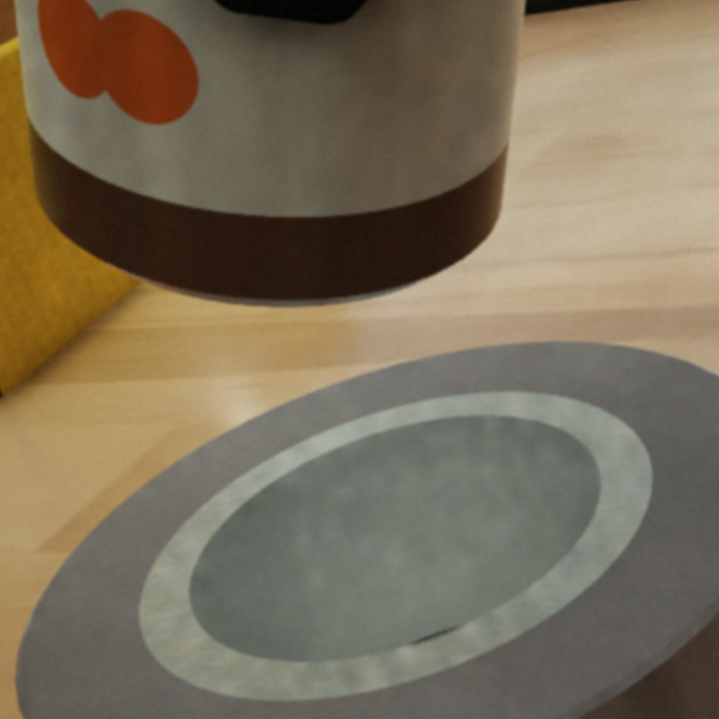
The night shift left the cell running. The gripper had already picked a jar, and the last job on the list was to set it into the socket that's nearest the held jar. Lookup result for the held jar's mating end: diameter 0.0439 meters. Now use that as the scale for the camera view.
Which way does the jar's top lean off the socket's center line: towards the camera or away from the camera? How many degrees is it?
towards, 14°
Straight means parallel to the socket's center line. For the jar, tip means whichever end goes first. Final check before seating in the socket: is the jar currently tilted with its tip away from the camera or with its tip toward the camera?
It is tilted with its tip 14° away from the camera.
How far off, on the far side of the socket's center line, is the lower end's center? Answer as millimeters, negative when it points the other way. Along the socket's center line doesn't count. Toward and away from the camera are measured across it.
-0.3
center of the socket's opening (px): [393, 525]
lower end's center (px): [274, 195]
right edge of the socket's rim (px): [592, 454]
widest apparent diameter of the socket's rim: 430 px
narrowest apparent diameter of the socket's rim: 211 px
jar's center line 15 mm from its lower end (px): [275, 47]
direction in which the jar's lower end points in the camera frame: [-0.12, 0.77, 0.62]
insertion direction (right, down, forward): [0.24, 0.83, 0.50]
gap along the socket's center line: 39.3 mm
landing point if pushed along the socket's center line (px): [394, 526]
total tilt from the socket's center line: 23°
